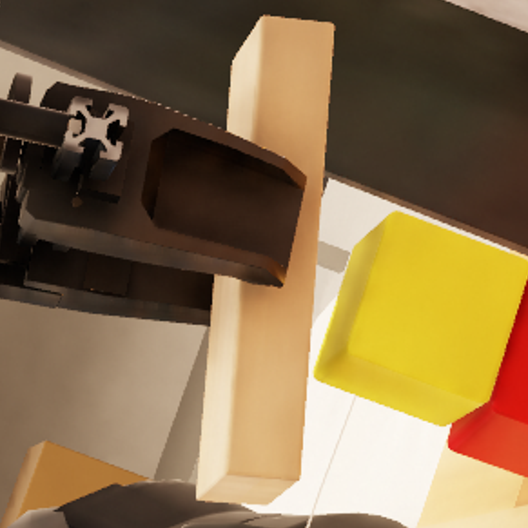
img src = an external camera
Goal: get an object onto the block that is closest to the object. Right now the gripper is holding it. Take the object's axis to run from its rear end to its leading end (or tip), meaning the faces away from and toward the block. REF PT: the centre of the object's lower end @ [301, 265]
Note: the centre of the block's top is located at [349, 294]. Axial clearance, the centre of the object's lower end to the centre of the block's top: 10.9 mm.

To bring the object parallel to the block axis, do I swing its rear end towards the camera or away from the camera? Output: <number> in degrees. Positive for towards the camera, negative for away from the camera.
-3
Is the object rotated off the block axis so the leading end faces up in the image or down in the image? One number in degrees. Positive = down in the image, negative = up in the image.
-13
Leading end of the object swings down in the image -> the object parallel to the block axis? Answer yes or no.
Yes
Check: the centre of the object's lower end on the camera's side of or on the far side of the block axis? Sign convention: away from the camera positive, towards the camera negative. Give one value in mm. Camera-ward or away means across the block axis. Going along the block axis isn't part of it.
-0.6
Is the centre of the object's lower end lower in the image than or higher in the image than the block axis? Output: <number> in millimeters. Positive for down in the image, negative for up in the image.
-2.0
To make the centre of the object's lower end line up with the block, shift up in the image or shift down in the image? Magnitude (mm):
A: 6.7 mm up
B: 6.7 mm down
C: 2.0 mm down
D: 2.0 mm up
C
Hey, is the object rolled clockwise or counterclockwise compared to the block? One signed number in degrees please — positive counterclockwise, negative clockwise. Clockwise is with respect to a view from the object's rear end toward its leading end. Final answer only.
1
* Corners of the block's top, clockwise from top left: [353, 241], [393, 205], [345, 351], [308, 381]
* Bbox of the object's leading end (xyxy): [268, 22, 335, 507]
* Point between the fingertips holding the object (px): [271, 254]
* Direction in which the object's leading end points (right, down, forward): [0.98, 0.13, 0.14]
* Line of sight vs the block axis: 81°
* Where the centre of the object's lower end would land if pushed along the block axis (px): [354, 285]
